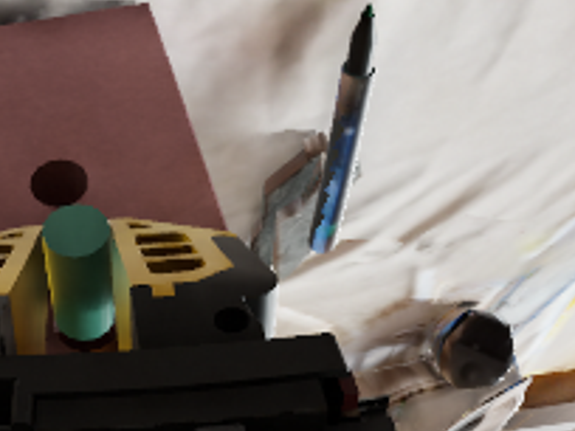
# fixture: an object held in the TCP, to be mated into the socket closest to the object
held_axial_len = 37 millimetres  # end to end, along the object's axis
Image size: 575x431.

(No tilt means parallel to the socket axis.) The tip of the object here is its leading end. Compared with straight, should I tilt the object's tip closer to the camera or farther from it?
Farther from the camera.

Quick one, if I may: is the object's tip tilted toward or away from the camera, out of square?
Toward

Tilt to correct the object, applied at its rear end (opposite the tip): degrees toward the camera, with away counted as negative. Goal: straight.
4.1°
